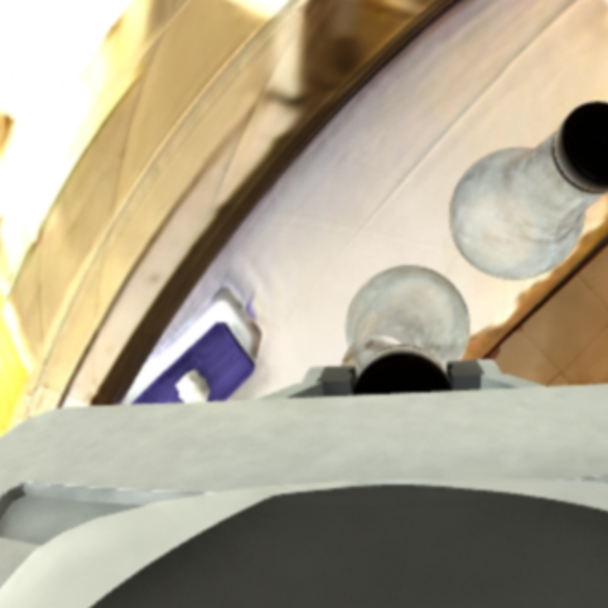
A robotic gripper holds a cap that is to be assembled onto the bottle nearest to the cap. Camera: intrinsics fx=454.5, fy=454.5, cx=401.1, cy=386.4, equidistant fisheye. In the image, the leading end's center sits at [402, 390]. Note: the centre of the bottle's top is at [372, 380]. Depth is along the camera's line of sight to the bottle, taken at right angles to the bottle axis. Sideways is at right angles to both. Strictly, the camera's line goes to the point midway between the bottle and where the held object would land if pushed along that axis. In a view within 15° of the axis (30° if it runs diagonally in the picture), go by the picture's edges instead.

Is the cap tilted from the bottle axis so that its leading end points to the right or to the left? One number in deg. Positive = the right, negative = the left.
-5
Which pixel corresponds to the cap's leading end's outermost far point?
[382, 429]
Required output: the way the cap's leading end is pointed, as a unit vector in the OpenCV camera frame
[-0.01, -0.24, 0.97]
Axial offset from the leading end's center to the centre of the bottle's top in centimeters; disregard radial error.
0.53 cm
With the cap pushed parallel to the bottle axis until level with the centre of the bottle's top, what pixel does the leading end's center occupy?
[403, 386]
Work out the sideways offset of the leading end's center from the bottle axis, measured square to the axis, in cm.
1.05 cm
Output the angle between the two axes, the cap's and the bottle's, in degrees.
5 degrees
